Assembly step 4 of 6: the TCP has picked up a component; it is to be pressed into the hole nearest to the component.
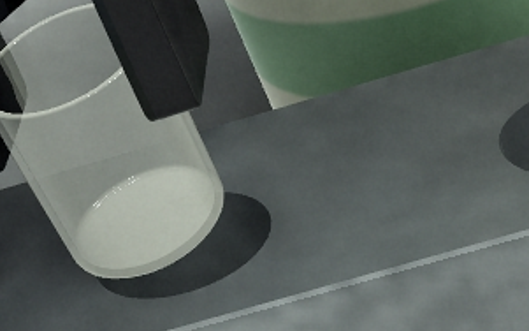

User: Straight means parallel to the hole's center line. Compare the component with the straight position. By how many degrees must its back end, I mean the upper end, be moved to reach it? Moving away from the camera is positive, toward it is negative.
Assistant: +7°
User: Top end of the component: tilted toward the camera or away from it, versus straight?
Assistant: Toward
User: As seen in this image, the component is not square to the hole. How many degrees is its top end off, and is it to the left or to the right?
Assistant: 7 degrees, to the left
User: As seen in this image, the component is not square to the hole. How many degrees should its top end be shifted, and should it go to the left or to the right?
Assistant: 7 degrees, to the right
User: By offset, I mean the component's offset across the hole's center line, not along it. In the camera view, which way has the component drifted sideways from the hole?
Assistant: To the left
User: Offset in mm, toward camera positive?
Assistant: -4.7 mm
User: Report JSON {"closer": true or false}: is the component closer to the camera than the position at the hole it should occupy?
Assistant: {"closer": false}
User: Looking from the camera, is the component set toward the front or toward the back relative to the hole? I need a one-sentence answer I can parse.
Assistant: It is set toward the back.
